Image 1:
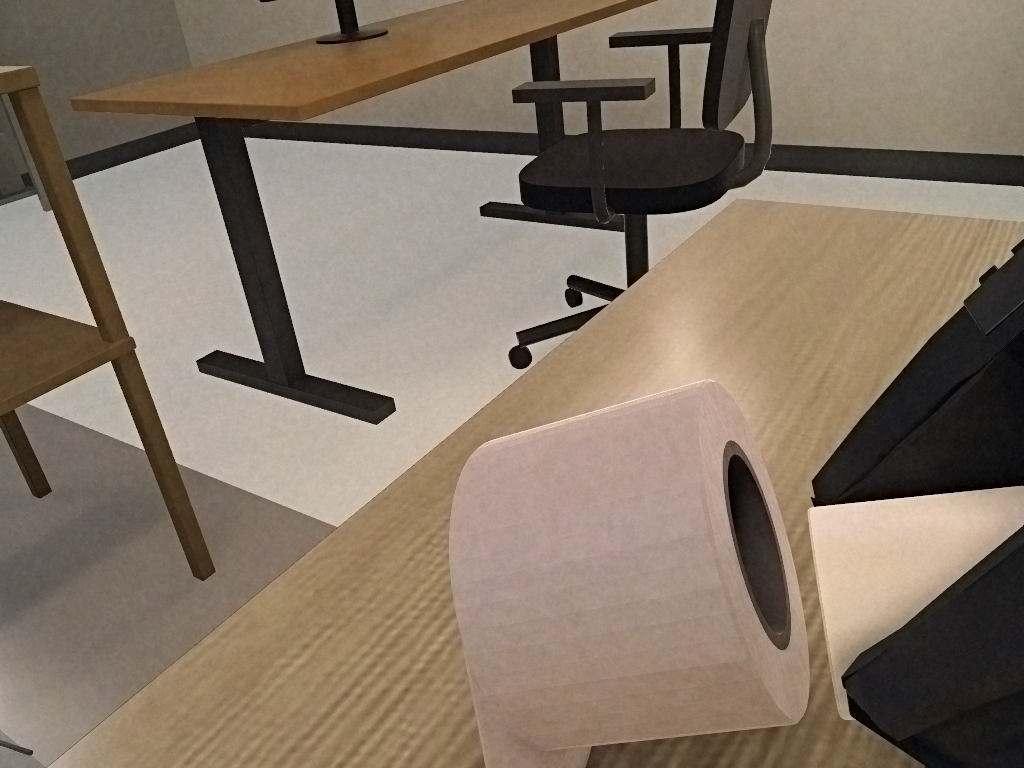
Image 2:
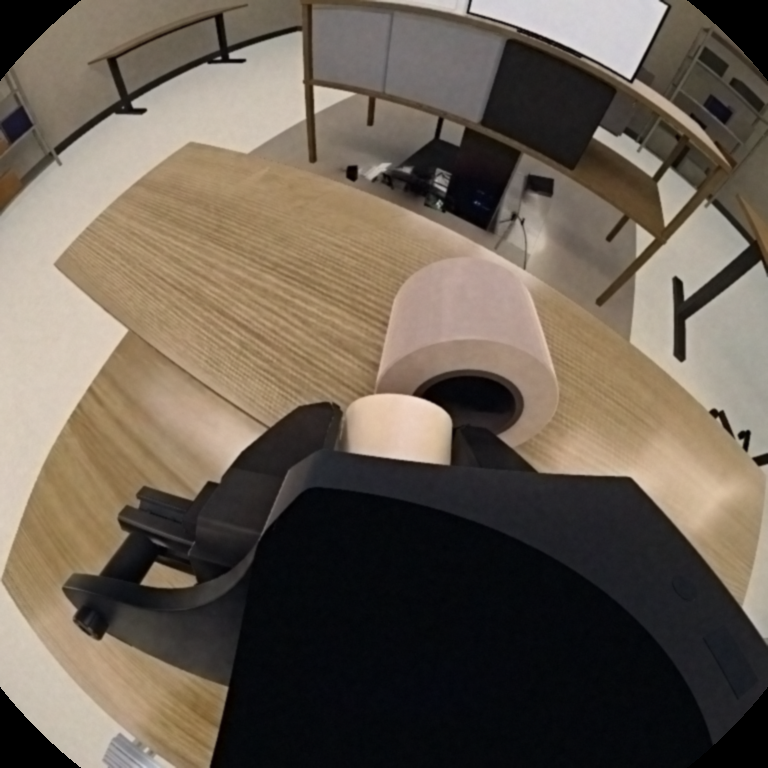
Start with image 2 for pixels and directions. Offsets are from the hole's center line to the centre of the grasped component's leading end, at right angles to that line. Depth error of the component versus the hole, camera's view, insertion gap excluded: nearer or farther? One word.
nearer
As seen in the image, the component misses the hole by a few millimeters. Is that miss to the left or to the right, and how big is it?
To the left, 19.3 mm
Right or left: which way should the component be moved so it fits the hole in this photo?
right
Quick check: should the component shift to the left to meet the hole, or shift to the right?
It should shift to the right.
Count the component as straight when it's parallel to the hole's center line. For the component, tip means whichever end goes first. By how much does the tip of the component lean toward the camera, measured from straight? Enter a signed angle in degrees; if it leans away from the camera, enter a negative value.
9°
